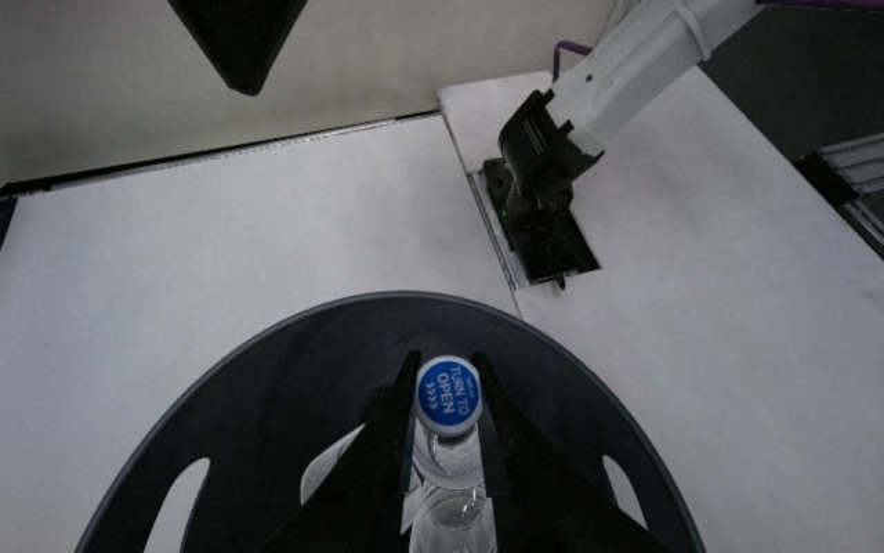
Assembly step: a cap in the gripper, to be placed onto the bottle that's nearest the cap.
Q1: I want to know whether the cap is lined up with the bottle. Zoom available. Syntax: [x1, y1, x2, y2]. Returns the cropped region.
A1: [350, 280, 560, 490]
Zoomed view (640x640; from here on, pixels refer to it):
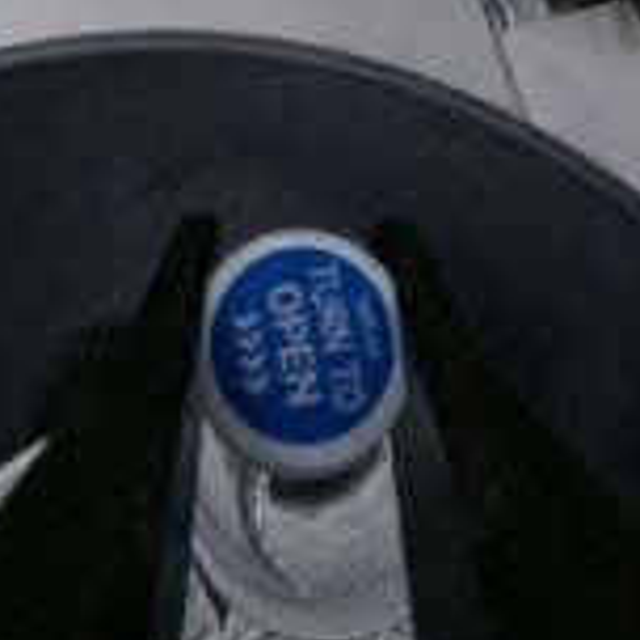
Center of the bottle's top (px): (339,501)
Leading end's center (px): (298,359)
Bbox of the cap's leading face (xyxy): [194, 253, 403, 480]
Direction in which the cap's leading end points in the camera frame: [-0.02, 0.52, 0.85]

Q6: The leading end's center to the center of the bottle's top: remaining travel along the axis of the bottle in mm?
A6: Unclear from nearly end-on: about 0 to 15 mm. A side view would settle it.
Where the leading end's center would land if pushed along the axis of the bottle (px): (297,358)

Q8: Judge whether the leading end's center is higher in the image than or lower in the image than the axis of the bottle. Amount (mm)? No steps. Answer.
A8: Higher, 19.2 mm

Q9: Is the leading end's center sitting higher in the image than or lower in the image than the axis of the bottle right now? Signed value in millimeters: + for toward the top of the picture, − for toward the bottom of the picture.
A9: 19.2

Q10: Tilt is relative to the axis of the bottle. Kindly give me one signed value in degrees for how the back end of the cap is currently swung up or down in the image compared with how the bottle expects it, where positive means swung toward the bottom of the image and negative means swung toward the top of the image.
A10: -9°

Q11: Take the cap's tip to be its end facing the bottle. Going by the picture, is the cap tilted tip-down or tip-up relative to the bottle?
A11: tip-down

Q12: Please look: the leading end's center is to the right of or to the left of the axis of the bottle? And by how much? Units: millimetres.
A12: Left, 5.9 mm

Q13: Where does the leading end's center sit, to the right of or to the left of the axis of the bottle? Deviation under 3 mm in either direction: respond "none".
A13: Left

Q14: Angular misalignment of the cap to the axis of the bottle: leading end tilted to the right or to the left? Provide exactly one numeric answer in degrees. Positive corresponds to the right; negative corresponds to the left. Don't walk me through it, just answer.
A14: -1
